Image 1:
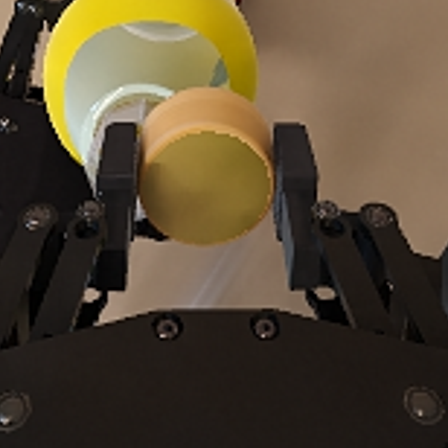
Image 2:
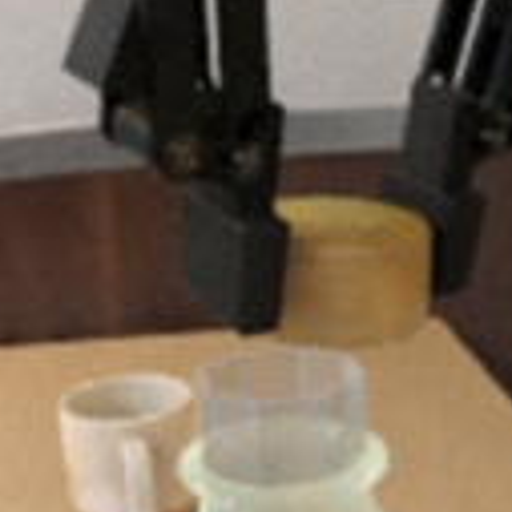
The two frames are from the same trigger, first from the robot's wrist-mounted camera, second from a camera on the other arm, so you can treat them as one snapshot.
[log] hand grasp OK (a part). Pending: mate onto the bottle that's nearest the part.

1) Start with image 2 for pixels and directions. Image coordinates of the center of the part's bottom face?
(330, 313)
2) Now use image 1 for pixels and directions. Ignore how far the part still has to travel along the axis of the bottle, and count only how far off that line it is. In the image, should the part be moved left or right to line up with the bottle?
Left
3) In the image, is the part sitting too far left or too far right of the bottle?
Right
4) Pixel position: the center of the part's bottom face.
(204, 146)
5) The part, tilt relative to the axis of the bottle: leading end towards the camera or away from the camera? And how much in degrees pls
towards, 7°
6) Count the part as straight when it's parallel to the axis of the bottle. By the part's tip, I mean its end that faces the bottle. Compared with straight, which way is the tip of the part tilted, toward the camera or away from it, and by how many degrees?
Toward the camera, 7°
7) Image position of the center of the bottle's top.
(138, 170)
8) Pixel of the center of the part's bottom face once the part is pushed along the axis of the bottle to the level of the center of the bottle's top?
(204, 138)
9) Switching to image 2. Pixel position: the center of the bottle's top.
(279, 372)
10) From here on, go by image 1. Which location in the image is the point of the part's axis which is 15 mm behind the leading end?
(206, 185)
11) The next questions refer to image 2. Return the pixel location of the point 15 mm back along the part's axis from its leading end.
(334, 224)
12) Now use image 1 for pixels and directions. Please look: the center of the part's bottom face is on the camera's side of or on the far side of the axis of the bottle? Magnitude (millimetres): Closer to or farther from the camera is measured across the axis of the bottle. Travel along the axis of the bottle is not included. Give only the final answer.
camera's side, 8.7 mm
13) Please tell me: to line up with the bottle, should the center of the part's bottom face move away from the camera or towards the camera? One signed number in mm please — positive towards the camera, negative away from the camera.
-8.7
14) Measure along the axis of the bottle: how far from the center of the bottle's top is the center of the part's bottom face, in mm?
4.3 mm
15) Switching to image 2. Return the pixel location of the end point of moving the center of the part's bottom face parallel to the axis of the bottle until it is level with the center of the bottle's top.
(331, 339)
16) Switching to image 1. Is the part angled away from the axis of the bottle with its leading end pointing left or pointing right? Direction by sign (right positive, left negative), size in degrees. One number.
-1
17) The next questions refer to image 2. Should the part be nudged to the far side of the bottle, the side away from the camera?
No
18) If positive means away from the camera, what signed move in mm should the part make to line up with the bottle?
-15.7 mm
